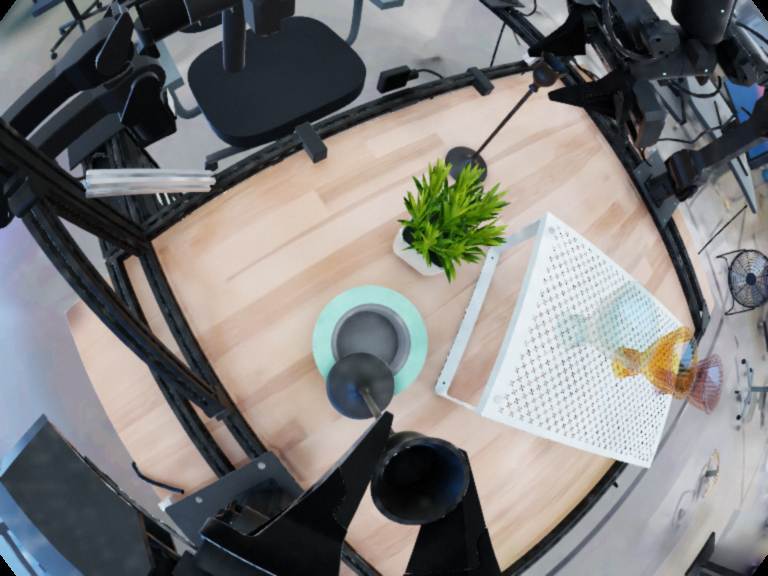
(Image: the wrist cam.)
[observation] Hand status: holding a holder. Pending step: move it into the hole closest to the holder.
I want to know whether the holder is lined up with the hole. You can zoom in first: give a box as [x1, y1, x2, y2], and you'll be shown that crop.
[270, 310, 530, 570]
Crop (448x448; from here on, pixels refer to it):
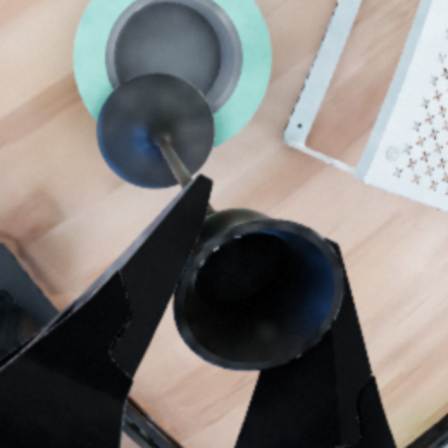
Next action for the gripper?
Shift the holder 1.19 cm right and 4.33 cm up in the image. Then guide it straight in.
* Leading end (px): (155,131)
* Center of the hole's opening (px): (175,57)
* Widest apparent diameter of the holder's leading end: 117 px
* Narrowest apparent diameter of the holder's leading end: 114 px
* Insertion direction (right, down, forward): [-0.18, 0.15, 0.97]
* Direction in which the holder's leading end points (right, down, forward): [-0.16, 0.16, 0.98]
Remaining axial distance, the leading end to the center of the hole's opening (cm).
Unclear when looking along the axis: about 0.00 to 1.10 cm. A look from the side would help.
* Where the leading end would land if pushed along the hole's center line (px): (155,130)
